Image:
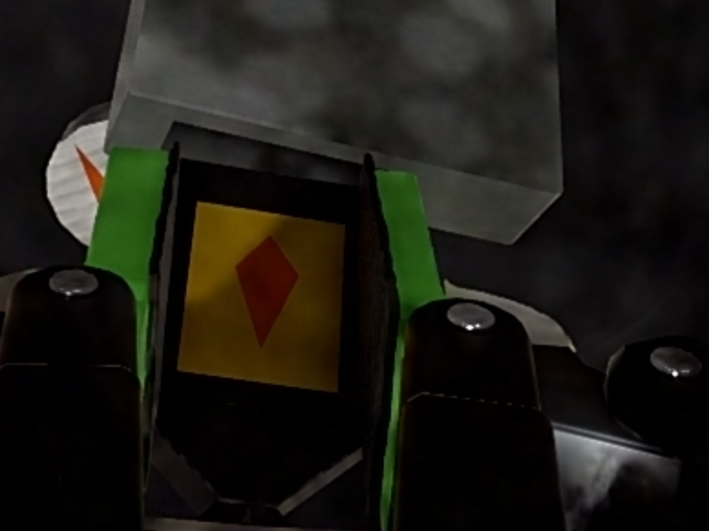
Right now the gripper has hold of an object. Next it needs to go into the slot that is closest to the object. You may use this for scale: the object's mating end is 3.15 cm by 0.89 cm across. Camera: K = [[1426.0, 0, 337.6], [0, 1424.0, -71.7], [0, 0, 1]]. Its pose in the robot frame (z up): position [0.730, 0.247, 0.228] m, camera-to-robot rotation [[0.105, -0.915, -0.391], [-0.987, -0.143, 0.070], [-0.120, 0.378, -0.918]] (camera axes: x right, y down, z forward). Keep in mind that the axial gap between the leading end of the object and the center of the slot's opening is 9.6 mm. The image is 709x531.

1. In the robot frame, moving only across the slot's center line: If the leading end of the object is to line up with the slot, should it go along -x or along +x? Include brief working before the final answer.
Move right ≈ 0.7 mm, along [0.00, -0.99, -0.11]
Move to the far side ≈ 10.3 mm, along [-0.89, 0.05, -0.46]
x: 0.7 × 0.0 + 10.3 × -0.89 = -9.2 mm
=> -x

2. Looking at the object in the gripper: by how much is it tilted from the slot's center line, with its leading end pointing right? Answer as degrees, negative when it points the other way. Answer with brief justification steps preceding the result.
Leading end at [269, 186]
30 mm back along its center line: [249, 411]
If it were straight, that would be at [245, 413]
The difference has a component of 4.6 px right
At about 8.57 px/mm, that's 4.6 / 8.57 = 0.5 mm
Its rear end leans asin(0.5 / 30) = 1° that way, so its leading end points left
=> -1

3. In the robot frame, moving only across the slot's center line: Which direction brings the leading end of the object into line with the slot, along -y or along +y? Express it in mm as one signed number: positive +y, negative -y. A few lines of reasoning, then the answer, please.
Move right ≈ 0.7 mm, along [0.00, -0.99, -0.11]
Move to the far side ≈ 10.3 mm, along [-0.89, 0.05, -0.46]
y: 0.7 × -0.99 + 10.3 × 0.05 = -0.2 mm
=> -0.2

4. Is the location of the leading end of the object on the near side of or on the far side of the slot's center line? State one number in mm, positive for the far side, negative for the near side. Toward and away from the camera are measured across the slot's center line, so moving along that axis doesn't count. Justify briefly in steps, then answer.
Leading end at [269, 186], slot at [277, 162]
Gap along the axis ≈ 9.6 mm
Pushed straight in, it lands at [275, 123]
Its miss has a component of 38.9 px to the near side
Scale that way ≈ 3.77 px/mm
Offset = 38.9 / 3.77 = 10.3 mm
=> -10.3

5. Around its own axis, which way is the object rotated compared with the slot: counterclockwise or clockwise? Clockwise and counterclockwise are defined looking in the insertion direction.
counterclockwise

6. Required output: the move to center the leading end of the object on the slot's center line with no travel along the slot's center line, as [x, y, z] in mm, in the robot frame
[-9.2, -0.2, -4.8]

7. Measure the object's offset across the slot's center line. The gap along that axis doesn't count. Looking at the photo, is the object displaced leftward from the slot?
Yes

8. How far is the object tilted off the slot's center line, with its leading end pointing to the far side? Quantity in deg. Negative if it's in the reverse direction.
1

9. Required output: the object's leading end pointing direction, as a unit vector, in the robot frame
[0.44, 0.11, -0.89]

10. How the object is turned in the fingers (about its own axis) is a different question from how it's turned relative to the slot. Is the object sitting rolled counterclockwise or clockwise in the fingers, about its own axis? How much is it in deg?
8° clockwise

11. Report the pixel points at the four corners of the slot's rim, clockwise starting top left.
[173, 120], [396, 172], [373, 202], [157, 153]

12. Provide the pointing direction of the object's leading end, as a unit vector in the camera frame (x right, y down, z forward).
[0.04, -0.76, 0.65]
